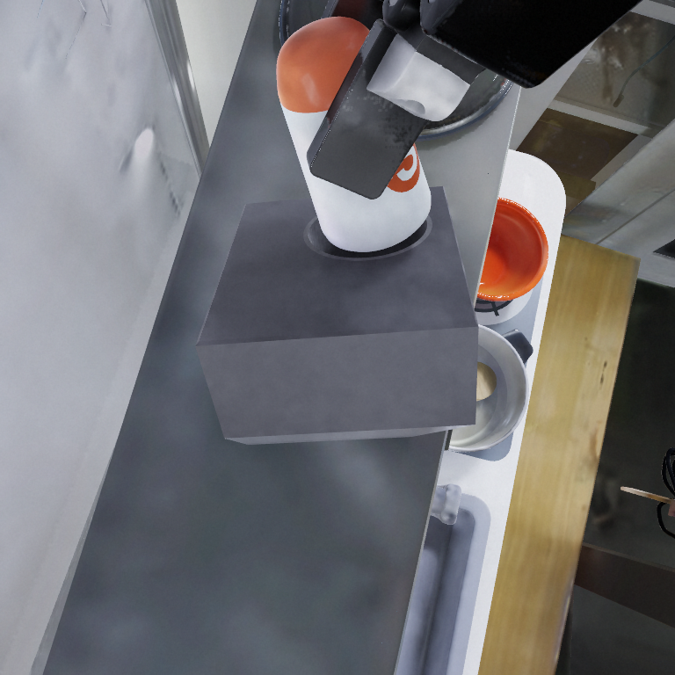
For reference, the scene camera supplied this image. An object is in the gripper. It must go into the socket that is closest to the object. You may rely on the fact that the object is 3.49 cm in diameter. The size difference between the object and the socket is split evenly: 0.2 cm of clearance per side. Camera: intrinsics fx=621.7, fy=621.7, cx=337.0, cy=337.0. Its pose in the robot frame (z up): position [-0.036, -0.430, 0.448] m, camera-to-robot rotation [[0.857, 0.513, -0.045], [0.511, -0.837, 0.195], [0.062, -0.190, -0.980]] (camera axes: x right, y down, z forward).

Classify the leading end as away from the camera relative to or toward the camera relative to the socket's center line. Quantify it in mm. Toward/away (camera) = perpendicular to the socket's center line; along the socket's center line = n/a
toward, 8 mm
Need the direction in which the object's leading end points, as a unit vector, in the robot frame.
[0.54, -0.23, -0.81]
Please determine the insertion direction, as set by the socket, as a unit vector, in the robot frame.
[0.47, -0.49, -0.73]
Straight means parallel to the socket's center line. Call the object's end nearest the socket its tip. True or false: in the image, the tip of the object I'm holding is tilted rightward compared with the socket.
True
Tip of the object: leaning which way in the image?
Right
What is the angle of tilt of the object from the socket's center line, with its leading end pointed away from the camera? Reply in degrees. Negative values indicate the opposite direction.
12
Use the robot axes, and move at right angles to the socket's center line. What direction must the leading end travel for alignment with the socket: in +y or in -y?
+y
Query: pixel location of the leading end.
(377, 218)
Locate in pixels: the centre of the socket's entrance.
(367, 227)
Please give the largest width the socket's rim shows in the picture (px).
119 px
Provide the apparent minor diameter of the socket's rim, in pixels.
56 px
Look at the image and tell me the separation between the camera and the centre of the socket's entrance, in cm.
20.7 cm
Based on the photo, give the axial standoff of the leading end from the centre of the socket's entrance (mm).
7 mm
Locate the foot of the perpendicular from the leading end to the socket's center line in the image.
(365, 208)
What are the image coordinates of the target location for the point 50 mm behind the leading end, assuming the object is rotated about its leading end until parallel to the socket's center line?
(363, 45)
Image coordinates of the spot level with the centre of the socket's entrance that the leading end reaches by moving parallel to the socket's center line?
(379, 237)
